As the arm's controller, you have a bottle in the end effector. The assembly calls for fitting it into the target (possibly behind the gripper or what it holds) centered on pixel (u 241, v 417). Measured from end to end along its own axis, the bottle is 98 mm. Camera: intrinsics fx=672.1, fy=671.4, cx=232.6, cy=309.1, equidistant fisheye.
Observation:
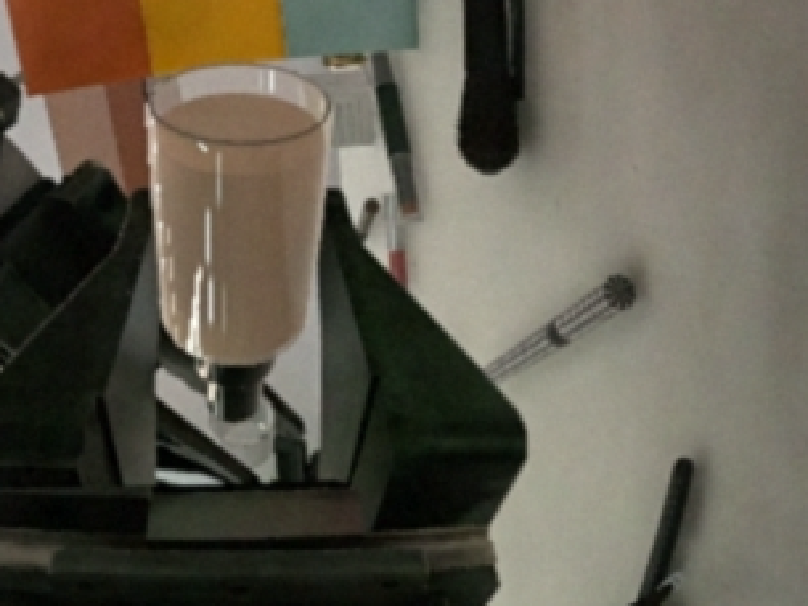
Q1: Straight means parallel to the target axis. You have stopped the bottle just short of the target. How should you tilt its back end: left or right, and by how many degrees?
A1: Left, 6°
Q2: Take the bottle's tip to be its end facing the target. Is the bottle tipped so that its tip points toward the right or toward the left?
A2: Its tip points toward the left.
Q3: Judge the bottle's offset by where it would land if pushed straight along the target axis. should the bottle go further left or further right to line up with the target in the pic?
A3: further right
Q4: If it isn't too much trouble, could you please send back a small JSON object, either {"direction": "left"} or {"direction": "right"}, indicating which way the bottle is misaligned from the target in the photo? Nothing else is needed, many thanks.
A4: {"direction": "left"}
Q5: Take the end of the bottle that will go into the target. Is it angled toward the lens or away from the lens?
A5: Toward the lens
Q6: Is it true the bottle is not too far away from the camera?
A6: Yes
